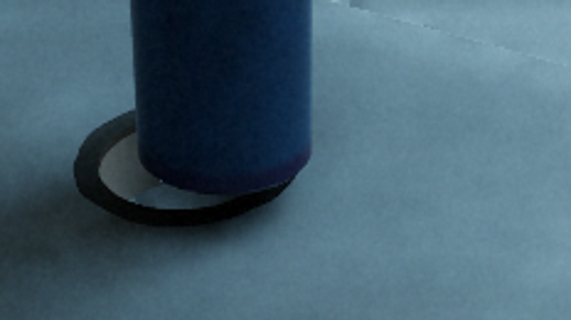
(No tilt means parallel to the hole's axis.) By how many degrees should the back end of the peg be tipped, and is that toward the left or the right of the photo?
3°, toward the left.

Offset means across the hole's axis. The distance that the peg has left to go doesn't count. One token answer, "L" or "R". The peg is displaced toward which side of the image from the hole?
R

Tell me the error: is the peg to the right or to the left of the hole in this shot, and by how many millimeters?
To the right, 3.6 millimeters

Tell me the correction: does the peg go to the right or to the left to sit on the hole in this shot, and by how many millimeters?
To the left, 3.6 millimeters

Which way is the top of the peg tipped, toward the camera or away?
away

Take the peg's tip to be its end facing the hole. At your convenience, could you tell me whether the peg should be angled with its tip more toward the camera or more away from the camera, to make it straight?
Away

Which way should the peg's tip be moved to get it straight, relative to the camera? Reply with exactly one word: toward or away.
away

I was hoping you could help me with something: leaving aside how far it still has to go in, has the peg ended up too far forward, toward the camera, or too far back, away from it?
forward

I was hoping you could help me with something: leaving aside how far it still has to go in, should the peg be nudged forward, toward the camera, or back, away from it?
back

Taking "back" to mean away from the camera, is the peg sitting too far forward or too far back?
too far forward
